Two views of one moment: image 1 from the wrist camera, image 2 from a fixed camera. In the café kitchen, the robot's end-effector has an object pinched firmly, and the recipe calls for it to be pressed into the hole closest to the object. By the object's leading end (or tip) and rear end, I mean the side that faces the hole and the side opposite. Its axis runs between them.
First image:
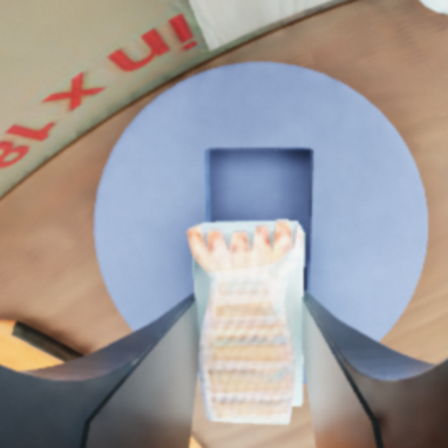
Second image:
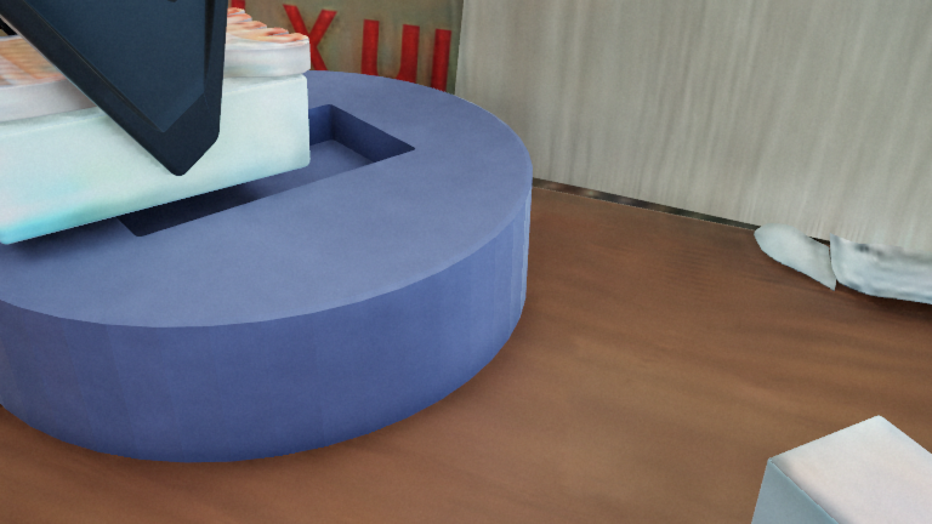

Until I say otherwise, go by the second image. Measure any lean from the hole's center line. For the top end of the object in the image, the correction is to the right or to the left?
left

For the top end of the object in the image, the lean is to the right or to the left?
right

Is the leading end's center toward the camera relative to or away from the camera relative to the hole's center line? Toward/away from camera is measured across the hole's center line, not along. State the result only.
toward

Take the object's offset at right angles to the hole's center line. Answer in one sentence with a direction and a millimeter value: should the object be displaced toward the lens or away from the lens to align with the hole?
It should be displaced 6.5 mm away from the lens.

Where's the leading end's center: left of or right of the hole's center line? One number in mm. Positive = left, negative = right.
24.7

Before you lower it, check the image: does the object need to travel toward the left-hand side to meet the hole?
No
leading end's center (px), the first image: (251, 306)
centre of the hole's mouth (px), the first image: (258, 241)
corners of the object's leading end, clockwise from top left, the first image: (201, 221), (298, 220), (297, 378), (212, 379)
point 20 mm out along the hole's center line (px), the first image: (256, 255)
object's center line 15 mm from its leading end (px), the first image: (250, 320)
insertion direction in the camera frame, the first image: [-0.07, -0.30, 0.95]
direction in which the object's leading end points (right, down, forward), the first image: [-0.08, -0.25, 0.96]
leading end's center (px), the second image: (138, 173)
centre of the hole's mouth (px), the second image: (249, 160)
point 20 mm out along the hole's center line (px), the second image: (238, 79)
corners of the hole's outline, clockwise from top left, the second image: (69, 171), (330, 103), (417, 149), (137, 238)
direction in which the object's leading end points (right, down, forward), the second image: [-0.06, 0.86, 0.50]
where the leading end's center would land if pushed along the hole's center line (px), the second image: (141, 185)
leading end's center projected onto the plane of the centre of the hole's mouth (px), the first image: (252, 303)
